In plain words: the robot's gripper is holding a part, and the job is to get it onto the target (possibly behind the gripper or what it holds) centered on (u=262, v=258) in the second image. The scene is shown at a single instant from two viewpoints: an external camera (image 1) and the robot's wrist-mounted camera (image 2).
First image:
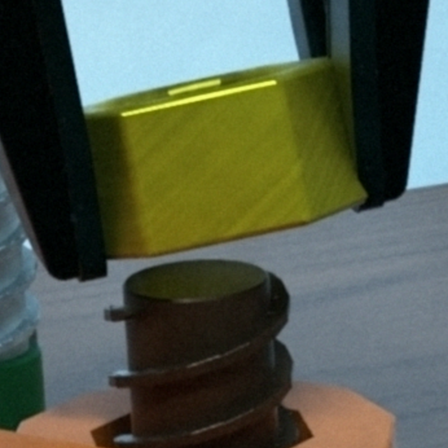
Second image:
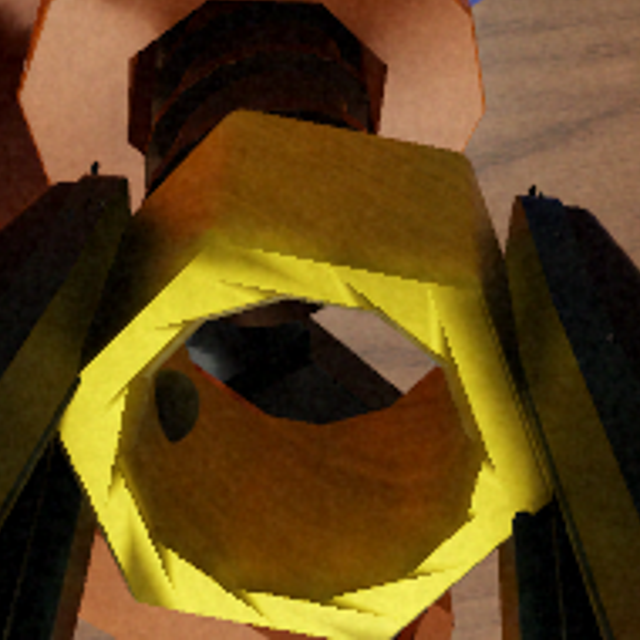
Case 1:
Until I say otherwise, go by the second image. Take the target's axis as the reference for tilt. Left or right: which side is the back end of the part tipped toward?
Left
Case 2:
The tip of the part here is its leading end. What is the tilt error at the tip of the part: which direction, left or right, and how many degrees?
Right, 6°
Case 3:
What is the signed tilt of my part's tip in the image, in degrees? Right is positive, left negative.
6°
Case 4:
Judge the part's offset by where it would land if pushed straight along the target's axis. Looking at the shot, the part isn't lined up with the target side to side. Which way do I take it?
Left
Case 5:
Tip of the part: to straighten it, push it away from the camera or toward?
Toward
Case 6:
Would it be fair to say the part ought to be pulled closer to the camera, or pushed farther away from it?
pushed
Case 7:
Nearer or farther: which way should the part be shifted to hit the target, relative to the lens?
Farther
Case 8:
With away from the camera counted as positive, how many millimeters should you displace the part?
0.6 mm
